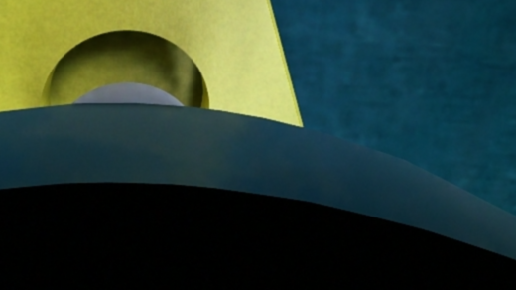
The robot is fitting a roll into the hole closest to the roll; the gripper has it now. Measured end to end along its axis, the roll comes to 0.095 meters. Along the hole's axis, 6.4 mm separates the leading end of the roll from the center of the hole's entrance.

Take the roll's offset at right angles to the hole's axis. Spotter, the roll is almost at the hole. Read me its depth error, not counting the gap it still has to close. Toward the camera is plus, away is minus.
-12.8 mm

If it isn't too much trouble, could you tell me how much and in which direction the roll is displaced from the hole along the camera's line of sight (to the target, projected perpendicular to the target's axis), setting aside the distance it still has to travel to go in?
12.8 mm away from the camera

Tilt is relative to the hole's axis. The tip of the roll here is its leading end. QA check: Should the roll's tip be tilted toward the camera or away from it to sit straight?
The tip should be tilted 7° toward the camera.

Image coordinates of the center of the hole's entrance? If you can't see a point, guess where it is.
(125, 110)

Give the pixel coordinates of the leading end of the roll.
(125, 156)

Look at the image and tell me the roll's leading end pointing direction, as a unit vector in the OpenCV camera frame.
[-0.05, -0.10, 0.99]

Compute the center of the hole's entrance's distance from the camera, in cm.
22.3 cm

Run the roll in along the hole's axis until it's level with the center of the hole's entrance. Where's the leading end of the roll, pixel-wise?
(125, 150)
